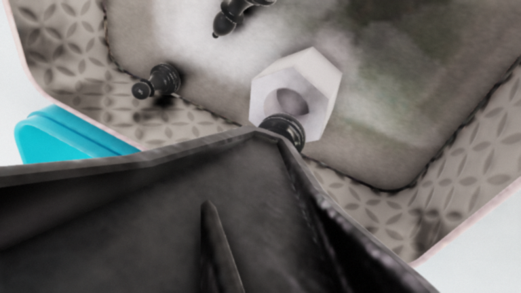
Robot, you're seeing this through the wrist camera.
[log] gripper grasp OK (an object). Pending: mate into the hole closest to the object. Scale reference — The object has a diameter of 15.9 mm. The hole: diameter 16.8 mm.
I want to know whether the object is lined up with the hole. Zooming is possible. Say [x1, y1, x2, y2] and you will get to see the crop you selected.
[230, 60, 350, 180]
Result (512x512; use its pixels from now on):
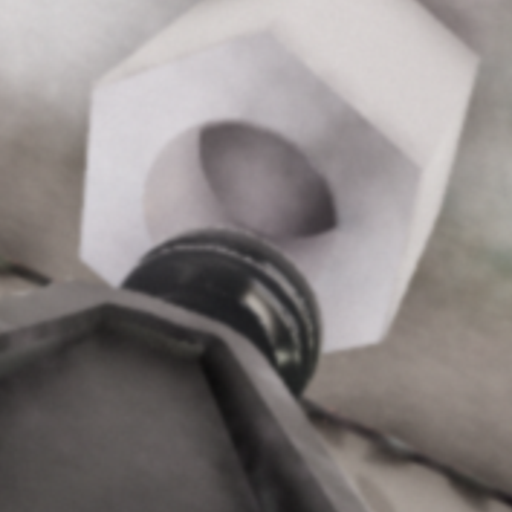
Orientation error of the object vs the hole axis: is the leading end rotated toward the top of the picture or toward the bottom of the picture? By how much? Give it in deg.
0 degrees
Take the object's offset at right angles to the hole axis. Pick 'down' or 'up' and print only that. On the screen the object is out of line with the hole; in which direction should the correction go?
up
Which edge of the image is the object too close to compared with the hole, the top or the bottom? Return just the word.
bottom
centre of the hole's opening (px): [237, 217]
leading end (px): [225, 319]
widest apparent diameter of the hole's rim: 203 px
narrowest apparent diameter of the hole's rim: 179 px
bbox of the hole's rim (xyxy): [142, 120, 337, 307]
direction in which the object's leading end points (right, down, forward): [0.38, -0.50, 0.78]
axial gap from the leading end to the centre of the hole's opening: 11 mm
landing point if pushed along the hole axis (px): [266, 257]
